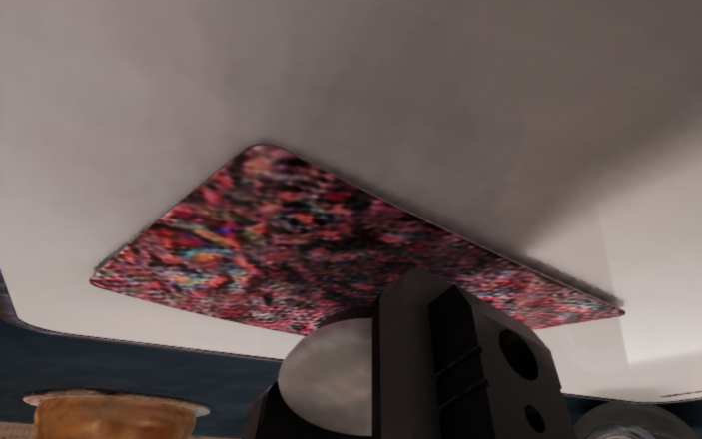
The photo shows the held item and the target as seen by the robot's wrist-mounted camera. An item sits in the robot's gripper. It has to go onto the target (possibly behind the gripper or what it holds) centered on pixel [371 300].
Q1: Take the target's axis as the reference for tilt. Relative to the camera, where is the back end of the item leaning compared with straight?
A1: Toward the camera
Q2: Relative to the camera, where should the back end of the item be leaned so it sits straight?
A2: Away from the camera
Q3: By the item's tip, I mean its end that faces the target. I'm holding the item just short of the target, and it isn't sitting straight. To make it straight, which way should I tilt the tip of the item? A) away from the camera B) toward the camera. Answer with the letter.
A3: B
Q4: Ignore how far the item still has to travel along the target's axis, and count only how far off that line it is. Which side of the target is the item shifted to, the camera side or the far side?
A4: The camera side, 3.9 mm.
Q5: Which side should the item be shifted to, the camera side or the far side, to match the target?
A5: The far side, 3.9 mm.
